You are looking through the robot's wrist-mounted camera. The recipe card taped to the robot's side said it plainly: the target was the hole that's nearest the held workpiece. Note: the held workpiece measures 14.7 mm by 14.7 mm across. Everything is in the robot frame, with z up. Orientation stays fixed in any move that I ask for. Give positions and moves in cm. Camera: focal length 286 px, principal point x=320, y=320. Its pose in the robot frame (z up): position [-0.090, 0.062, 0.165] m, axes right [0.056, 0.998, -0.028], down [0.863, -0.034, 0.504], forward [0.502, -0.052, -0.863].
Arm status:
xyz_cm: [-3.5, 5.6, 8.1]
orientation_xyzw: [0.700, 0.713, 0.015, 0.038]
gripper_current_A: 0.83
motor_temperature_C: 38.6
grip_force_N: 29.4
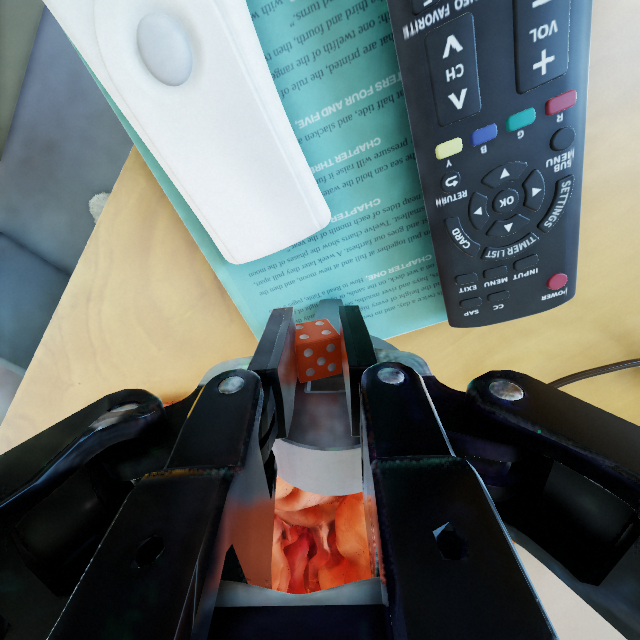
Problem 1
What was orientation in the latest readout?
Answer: [0.700, 0.713, 0.015, 0.038]

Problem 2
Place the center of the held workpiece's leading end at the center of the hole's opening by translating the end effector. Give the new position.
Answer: [-3.4, 6.1, 8.3]
